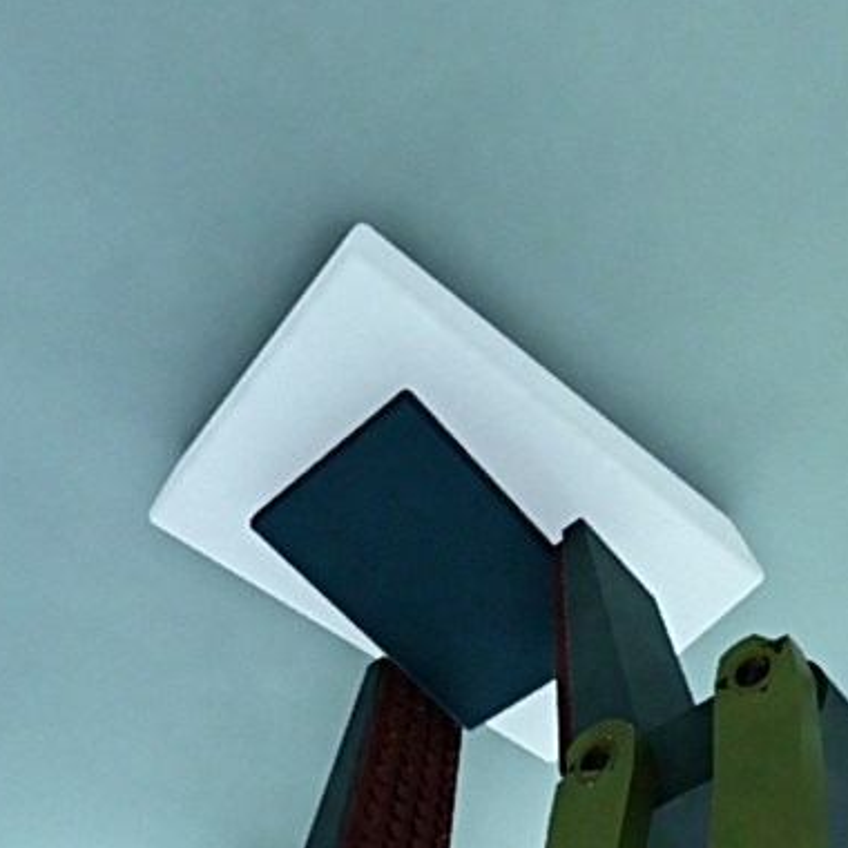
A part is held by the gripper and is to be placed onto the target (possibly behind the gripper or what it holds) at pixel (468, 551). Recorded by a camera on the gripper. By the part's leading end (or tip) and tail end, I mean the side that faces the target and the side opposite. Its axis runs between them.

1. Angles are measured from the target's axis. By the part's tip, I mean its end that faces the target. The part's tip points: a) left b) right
b

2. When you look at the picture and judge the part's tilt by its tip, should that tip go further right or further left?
The tip should go further left.

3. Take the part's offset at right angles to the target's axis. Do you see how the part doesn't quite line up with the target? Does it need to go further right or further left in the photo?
It needs to go further right.

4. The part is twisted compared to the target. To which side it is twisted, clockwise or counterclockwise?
Clockwise

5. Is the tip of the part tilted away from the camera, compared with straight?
Yes

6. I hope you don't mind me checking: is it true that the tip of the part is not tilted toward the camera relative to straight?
Yes

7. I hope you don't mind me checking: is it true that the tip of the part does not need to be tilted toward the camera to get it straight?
No
